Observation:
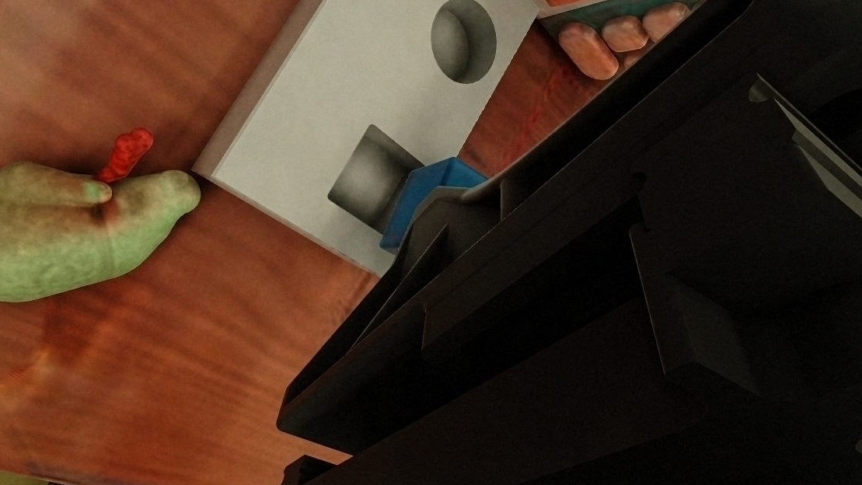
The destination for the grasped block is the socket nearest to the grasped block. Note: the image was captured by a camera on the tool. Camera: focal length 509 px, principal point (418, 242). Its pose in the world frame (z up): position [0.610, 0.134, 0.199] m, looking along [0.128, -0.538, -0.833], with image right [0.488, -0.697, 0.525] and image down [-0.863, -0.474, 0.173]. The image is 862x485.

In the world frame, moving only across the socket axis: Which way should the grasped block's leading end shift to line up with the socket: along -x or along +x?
+x
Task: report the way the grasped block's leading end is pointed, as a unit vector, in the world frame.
[-0.13, -0.18, -0.98]
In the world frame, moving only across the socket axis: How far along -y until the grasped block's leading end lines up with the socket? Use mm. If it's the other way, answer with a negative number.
-19.1
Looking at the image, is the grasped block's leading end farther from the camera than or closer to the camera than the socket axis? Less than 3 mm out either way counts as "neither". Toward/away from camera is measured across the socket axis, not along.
Farther
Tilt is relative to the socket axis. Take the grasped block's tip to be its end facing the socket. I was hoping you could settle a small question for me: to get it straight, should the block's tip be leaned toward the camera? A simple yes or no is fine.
Yes
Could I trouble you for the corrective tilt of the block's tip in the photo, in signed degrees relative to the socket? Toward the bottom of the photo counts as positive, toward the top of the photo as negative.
-11°
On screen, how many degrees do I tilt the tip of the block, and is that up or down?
11°, up
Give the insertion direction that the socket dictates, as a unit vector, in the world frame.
[0.00, 0.00, -1.00]
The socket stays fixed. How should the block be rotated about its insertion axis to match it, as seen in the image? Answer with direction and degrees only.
clockwise 4 degrees
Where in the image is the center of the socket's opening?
(381, 183)
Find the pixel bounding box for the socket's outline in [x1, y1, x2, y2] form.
[325, 122, 431, 240]
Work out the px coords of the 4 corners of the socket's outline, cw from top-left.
(371, 122), (431, 170), (391, 240), (325, 197)
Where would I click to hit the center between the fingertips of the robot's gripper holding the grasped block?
(470, 220)
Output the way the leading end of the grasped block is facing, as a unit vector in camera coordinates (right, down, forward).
[-0.45, 0.03, 0.89]
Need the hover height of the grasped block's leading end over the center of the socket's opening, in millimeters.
12.9 mm
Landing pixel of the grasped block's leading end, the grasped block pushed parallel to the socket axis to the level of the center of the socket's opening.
(410, 222)
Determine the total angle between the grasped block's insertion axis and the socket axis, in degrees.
13°
